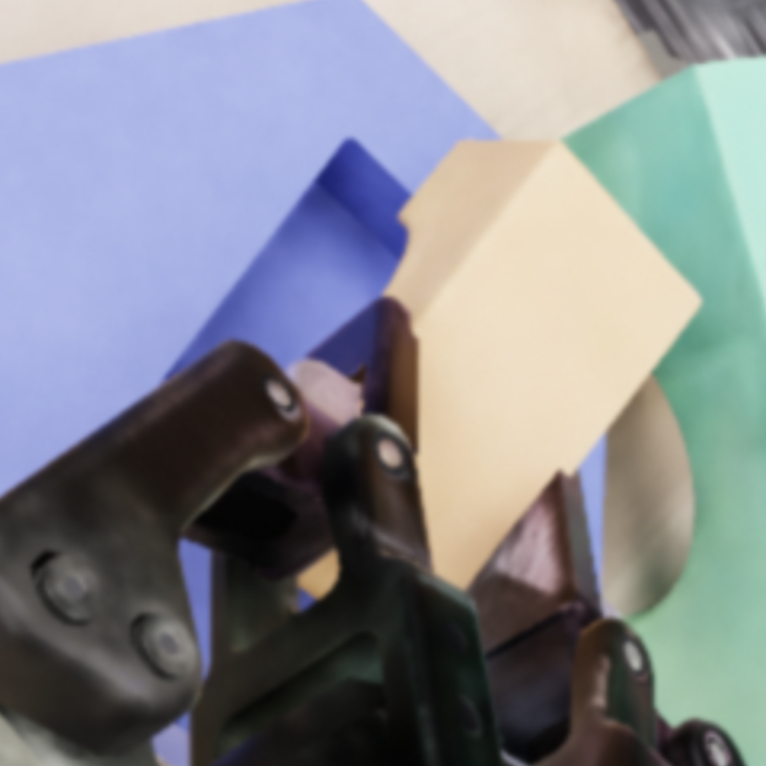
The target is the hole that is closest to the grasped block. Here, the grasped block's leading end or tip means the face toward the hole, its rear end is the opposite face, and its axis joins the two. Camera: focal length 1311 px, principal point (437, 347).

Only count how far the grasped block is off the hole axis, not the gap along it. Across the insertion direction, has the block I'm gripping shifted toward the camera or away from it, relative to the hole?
It has shifted away from the camera.

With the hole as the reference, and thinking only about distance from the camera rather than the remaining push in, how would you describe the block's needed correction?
Closer to the camera

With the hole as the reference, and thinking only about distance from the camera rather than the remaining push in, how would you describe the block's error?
Further from the camera than the target

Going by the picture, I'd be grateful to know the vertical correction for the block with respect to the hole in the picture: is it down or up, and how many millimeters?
Up, 7 mm

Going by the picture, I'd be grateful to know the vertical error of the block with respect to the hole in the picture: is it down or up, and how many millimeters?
Down, 7 mm

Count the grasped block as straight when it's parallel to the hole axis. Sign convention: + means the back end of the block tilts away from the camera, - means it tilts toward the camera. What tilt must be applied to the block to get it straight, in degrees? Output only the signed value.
+14

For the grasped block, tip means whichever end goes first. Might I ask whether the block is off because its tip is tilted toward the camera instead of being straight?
No

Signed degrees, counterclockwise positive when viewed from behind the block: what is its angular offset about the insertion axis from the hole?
+2

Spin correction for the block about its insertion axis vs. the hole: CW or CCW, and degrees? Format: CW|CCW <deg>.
CW 2

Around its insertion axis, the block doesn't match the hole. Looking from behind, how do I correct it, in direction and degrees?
Clockwise by 2°

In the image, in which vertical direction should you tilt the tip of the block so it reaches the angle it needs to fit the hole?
Down
